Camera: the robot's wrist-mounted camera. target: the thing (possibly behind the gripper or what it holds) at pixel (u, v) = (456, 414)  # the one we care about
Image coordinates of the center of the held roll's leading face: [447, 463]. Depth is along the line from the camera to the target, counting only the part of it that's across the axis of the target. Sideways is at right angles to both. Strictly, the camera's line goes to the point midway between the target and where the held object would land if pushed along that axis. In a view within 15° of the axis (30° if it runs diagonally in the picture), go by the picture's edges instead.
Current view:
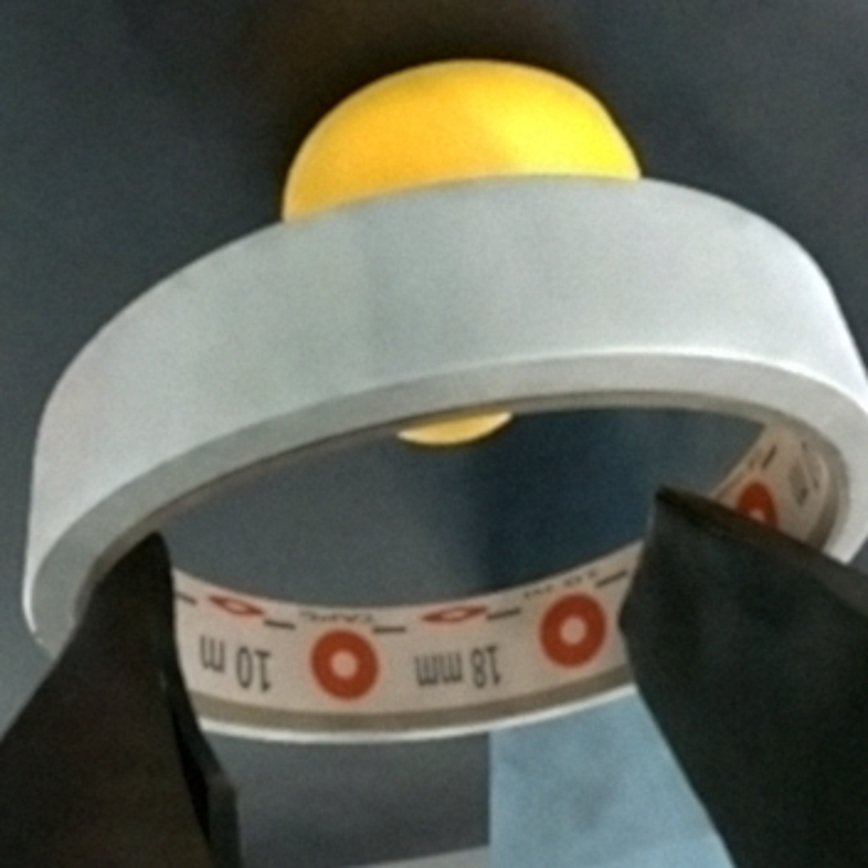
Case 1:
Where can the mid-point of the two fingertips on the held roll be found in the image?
[416, 576]
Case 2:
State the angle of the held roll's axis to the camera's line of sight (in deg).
60.5 degrees
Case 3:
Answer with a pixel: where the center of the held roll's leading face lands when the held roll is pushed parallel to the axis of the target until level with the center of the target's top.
[435, 407]
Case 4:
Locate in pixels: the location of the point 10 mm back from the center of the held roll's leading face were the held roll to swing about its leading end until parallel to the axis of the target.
[463, 542]
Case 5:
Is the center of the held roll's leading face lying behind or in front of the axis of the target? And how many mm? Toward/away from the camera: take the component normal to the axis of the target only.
in front, 2 mm
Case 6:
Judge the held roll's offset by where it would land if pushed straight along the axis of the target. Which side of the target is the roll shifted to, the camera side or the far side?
The camera side, 2 mm.
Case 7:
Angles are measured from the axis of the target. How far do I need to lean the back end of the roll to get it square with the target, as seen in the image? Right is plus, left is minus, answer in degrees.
2.6°
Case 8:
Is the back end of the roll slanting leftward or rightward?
It slants leftward.
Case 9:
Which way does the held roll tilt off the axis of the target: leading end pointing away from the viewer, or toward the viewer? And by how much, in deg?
toward, 3.3 degrees
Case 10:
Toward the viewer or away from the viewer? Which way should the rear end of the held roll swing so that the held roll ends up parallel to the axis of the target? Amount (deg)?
toward, 3.3 degrees
